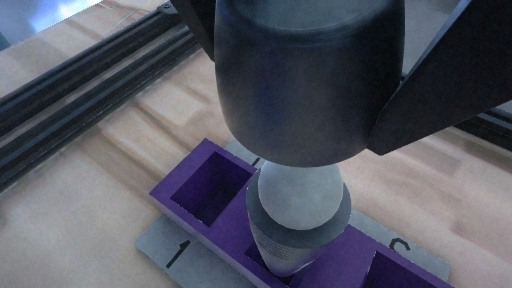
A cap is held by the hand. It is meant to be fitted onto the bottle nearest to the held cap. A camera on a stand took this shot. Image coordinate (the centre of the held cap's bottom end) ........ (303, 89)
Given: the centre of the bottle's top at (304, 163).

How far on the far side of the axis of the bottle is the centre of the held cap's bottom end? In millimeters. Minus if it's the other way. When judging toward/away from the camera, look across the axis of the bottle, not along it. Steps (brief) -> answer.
Leading end at (303, 89), bottle at (304, 163)
Gap along the axis ≈ 33.1 mm
Pushed straight on, it lands at (293, 158)
Its miss has a component of 3.0 px further from the camera
Scale that way ≈ 2.33 px/mm
Offset = 3.0 / 2.33 = 1.3 mm
Answer: 1.3
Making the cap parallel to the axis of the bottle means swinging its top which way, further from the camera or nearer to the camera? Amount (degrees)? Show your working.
If it were straight, the cap would be seen about 47° from end-on
It's seen about 38° from end-on
Its top leans 47 - 38 = 9° nearer to the camera, so its leading end points further from the camera
Answer: 9° further
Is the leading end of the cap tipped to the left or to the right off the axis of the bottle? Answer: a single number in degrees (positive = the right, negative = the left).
4
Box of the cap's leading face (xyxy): [220, 29, 394, 167]
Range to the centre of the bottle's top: 10.3 cm
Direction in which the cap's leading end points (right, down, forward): [0.13, 0.46, 0.88]
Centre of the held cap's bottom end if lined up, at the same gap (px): (318, 95)
